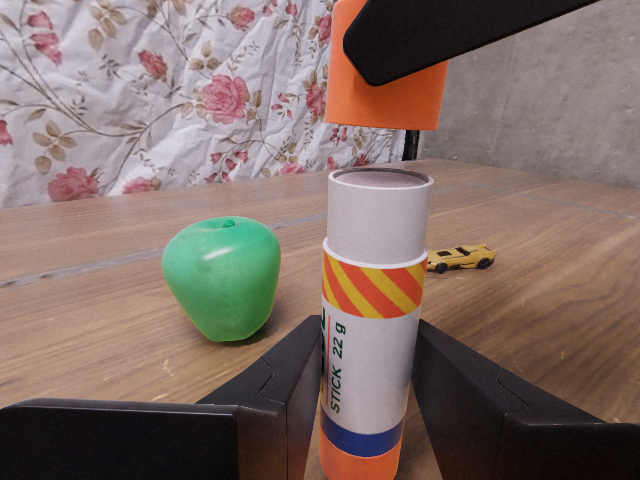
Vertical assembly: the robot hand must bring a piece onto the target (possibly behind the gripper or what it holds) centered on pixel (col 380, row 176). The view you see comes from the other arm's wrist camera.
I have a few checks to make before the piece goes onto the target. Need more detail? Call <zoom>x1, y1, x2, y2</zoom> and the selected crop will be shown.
<zoom>260, 0, 480, 220</zoom>
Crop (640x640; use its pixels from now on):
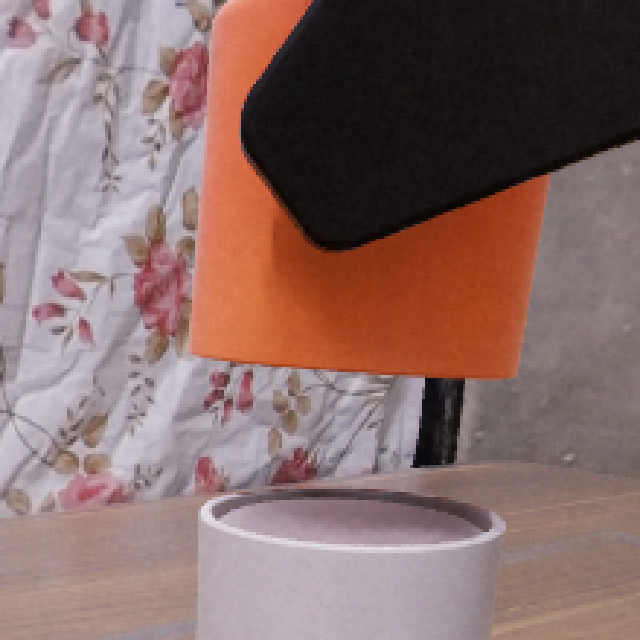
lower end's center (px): [348, 364]
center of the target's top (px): [349, 512]
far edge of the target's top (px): [350, 486]
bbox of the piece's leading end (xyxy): [188, 352, 515, 380]
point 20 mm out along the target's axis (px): [371, 244]
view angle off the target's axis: 79.0°
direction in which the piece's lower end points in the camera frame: [-0.06, 0.93, 0.36]
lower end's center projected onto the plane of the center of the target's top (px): [338, 495]
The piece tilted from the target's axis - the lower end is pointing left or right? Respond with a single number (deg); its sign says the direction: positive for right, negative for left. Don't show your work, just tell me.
-2.6
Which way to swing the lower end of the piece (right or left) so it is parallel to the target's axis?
right
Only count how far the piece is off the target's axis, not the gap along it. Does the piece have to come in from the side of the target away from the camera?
Yes
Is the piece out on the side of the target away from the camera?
Yes
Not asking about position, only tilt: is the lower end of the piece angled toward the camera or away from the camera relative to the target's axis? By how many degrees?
toward, 0.8°
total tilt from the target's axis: 2.7°
